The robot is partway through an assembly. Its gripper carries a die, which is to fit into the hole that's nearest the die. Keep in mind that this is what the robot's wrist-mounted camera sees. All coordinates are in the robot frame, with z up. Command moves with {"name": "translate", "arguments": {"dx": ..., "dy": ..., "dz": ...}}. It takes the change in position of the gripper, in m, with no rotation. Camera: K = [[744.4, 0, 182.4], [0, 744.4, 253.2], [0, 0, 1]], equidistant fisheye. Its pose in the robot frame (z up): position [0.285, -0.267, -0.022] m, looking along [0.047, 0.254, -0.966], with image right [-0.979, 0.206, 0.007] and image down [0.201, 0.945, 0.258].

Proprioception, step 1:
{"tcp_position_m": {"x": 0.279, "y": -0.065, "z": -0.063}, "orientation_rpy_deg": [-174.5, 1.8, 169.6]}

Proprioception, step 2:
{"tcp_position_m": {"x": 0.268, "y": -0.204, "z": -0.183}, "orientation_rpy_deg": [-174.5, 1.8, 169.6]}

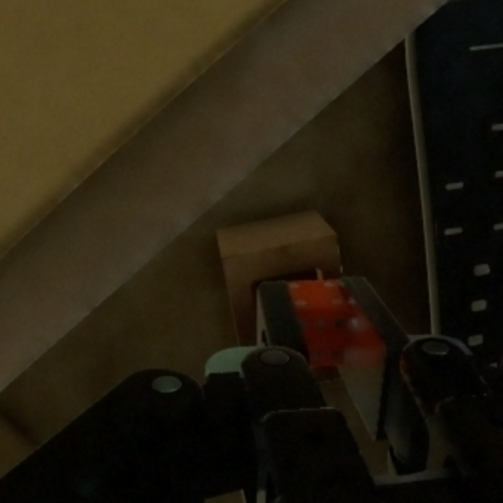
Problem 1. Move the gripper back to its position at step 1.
{"name": "translate", "arguments": {"dx": 0.011, "dy": 0.139, "dz": 0.120}}
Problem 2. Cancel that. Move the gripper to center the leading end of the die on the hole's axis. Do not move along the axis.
{"name": "translate", "arguments": {"dx": 0.003, "dy": 0.001, "dz": 0.000}}
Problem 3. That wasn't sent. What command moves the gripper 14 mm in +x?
{"name": "translate", "arguments": {"dx": 0.014, "dy": 0.000, "dz": 0.000}}
